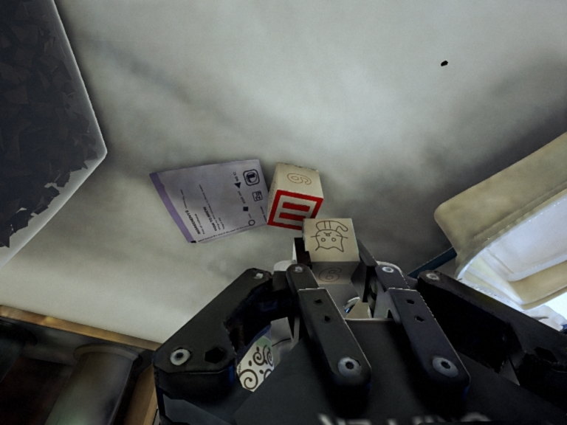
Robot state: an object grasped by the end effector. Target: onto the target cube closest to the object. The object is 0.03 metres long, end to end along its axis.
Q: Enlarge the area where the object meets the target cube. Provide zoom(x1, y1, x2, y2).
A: zoom(230, 110, 440, 320)
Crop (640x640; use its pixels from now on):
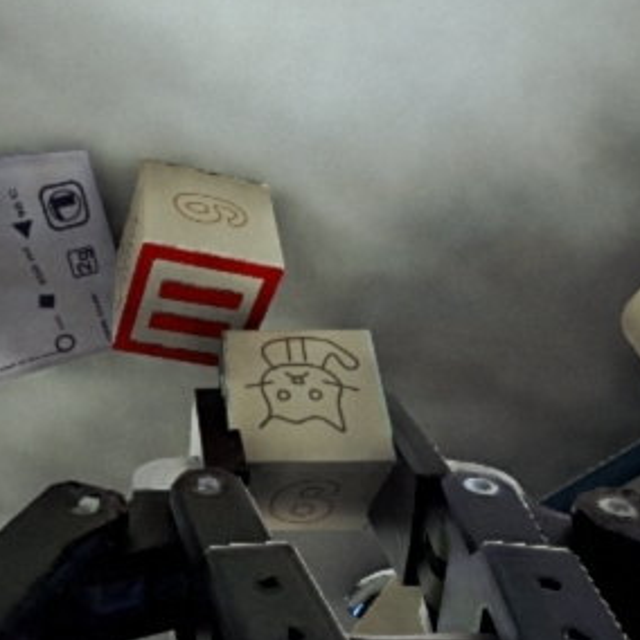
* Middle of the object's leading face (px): (286, 371)
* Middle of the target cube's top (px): (195, 312)
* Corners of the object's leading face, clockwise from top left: (220, 329), (369, 328), (344, 407), (214, 408)
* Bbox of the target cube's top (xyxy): [110, 241, 287, 373]
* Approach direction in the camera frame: [-0.02, -0.66, 0.75]
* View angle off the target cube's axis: 41 degrees
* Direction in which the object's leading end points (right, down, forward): [-0.01, -0.77, 0.63]
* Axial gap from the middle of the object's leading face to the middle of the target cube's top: 2.6 mm
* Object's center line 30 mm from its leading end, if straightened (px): (308, 485)
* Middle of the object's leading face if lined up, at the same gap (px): (195, 320)
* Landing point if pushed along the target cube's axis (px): (285, 362)

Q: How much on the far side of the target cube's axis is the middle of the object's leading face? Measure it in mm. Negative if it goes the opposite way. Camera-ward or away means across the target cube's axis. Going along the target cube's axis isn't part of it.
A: +18.0

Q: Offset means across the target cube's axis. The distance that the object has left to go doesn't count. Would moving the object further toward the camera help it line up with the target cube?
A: Yes

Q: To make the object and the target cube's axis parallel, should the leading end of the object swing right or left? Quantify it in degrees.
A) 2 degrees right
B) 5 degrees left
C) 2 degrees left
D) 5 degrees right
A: C

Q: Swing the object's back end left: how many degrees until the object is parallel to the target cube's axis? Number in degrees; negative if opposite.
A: -2

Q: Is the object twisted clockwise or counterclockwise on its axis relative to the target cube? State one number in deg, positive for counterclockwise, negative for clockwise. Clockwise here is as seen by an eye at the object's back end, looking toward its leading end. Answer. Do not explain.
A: +15

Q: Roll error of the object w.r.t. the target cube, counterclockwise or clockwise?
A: Counterclockwise

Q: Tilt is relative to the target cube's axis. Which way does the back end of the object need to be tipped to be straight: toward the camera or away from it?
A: The back end needs to be tipped toward the camera.

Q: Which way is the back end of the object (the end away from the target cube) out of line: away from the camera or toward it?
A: Away from the camera
